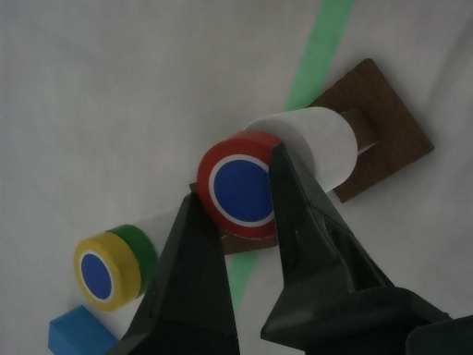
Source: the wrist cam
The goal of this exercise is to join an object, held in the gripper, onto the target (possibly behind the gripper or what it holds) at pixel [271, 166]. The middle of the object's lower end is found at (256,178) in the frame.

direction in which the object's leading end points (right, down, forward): [0.38, -0.37, 0.85]

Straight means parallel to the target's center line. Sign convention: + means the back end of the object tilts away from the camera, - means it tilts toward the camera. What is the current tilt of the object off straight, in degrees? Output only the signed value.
-9

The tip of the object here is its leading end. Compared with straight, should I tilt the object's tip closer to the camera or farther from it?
Closer to the camera.
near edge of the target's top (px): (313,149)
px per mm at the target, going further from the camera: 2.1

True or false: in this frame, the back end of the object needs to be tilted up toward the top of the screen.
True

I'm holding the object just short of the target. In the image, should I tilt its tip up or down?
Down
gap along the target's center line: 7.1 mm

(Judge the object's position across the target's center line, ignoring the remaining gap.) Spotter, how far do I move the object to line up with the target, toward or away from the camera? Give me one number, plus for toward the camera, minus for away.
+4.2 mm

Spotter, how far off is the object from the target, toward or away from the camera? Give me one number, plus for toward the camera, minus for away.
-4.2 mm
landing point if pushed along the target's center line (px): (266,174)
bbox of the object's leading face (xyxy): [210, 129, 306, 224]
